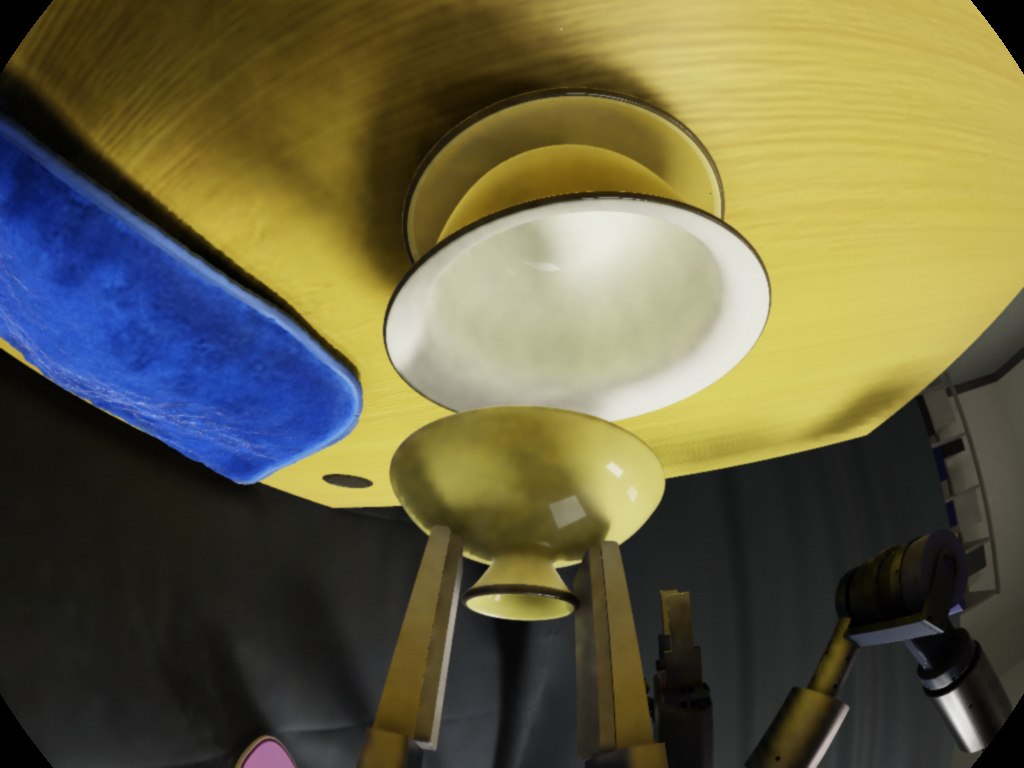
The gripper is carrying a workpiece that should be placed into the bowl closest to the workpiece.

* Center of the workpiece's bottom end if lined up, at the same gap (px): (596, 460)
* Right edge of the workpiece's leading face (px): (662, 489)
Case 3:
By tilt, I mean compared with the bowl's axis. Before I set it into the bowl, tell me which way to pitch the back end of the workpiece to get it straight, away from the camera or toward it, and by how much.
Away from the camera by 19°
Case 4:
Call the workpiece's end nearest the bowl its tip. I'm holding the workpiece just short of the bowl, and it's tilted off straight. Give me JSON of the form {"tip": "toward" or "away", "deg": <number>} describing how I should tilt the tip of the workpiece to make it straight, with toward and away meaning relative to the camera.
{"tip": "toward", "deg": 19}
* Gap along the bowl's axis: 25.7 mm
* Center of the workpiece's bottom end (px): (526, 496)
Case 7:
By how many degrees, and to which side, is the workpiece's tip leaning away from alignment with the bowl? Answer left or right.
4 degrees, right
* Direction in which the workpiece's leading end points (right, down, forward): [0.06, -0.70, 0.71]
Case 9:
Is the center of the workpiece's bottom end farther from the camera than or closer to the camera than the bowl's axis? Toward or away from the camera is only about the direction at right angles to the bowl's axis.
Farther
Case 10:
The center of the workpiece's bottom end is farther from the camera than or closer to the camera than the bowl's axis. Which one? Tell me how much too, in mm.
Farther, 29.5 mm
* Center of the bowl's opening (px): (582, 354)
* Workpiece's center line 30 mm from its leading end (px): (520, 601)
